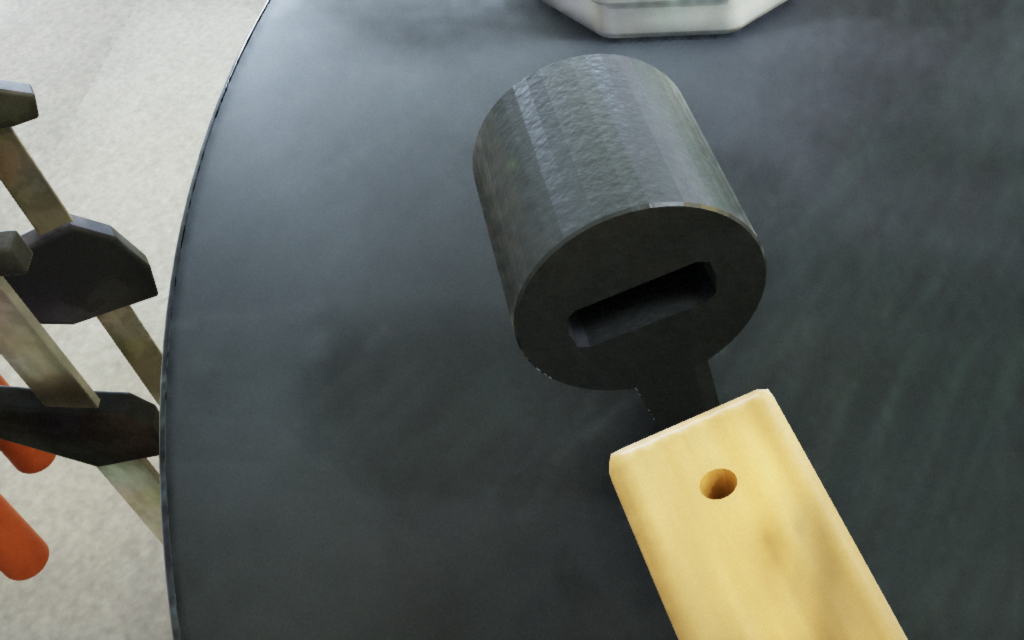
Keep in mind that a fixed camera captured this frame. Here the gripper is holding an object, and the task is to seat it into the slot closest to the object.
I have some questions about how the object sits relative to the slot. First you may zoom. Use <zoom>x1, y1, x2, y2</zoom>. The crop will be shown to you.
<zoom>420, 40, 980, 600</zoom>
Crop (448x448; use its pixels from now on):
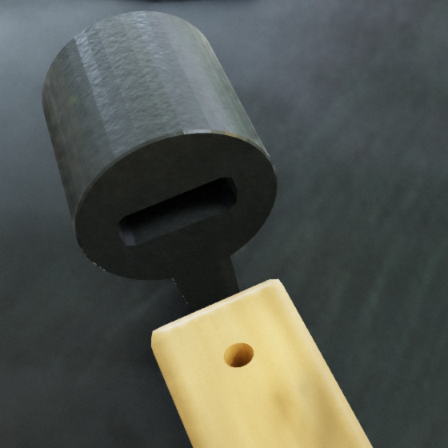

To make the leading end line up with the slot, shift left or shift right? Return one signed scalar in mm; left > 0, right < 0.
-0.5

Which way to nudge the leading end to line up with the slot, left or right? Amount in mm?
0.5 mm right

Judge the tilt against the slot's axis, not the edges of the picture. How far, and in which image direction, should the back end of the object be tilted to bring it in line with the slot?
4° to the left

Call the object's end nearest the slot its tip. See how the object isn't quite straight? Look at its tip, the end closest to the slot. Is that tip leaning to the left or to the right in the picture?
Left

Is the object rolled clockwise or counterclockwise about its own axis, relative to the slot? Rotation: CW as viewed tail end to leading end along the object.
clockwise

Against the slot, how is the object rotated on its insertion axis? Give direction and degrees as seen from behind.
Clockwise 2°

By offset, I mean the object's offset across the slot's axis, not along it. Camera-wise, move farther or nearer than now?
Farther

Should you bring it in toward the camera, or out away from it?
Out away from it
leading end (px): [213, 312]
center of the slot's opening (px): [177, 212]
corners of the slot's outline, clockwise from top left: [112, 221], [231, 173], [242, 204], [127, 250]
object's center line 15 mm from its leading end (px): [246, 377]
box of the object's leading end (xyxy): [148, 276, 279, 347]
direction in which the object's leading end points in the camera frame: [-0.26, -0.68, 0.69]
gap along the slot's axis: 34.0 mm
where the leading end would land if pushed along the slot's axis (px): [166, 188]
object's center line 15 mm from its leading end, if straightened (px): [239, 379]
